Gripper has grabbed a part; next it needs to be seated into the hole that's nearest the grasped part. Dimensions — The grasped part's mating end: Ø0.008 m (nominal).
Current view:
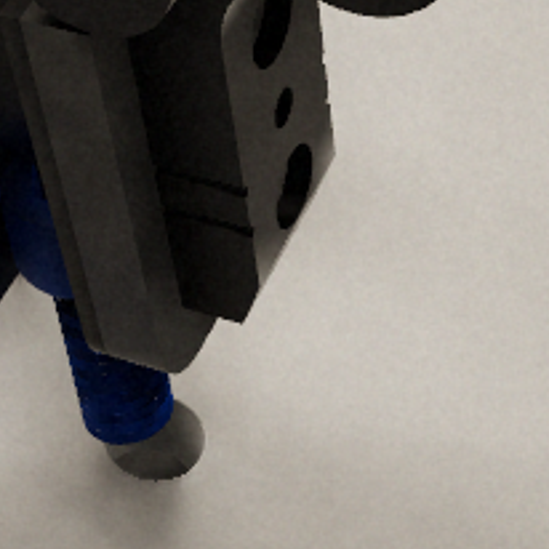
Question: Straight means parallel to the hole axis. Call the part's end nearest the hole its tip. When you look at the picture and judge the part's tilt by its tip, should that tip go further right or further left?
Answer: The tip should go further left.

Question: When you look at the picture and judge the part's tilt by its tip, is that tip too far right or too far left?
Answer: The tip is too far right.

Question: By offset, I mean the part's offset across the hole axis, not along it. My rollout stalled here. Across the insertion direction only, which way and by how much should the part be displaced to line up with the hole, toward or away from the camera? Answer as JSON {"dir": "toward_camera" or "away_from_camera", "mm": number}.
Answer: {"dir": "away_from_camera", "mm": 0.9}

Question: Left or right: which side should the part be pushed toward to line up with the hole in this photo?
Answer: right

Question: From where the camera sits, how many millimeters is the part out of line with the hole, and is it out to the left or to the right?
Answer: 2.5 mm, to the left

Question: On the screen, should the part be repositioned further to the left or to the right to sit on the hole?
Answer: It should be repositioned further to the right.

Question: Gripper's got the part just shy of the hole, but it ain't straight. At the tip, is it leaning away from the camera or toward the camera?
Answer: Toward

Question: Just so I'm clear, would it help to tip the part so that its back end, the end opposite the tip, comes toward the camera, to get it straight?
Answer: Yes

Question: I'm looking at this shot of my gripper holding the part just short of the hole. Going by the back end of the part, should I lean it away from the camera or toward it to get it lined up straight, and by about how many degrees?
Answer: Toward the camera, 8°
